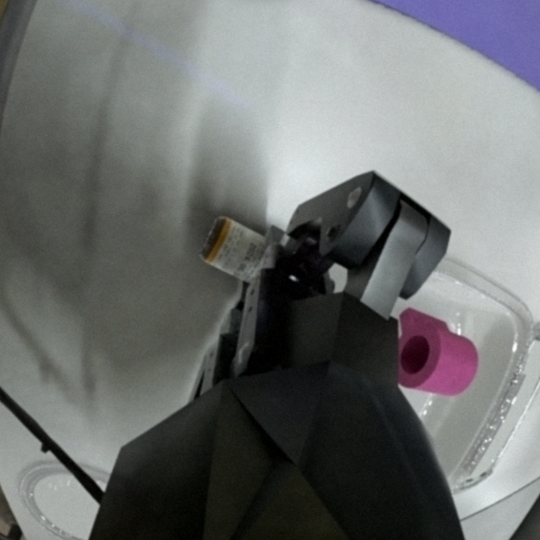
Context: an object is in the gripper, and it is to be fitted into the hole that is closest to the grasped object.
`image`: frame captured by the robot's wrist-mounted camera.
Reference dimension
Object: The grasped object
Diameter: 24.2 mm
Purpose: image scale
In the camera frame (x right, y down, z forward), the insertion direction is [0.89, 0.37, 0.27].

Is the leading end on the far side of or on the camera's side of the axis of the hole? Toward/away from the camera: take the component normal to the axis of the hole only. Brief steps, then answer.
Leading end at (324,293), hole at (414,354)
Gap along the axis ≈ 69.4 mm
Pushed straight in, it lands at (414,327)
Its miss has a component of 9.0 px away from the camera
Scale that way ≈ 1.04 px/mm
Offset = 9.0 / 1.04 = 8.7 mm
Answer: Far side
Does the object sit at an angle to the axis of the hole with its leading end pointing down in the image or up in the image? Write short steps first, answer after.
Leading end at (324,293)
50 mm back along its center line: (243,253)
If it were straight, that would be at (240,261)
The difference has a component of 8.2 px up in the image
At about 1.99 px/mm, that's 8.2 / 1.99 = 4.1 mm
Its rear end leans asin(4.1 / 50) = 5° that way, so its leading end points down in the image
Answer: Down
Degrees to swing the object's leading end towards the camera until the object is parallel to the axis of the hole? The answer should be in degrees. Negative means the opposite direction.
1
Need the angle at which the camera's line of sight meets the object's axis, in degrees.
64
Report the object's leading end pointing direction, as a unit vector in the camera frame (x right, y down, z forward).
[0.85, 0.44, 0.27]
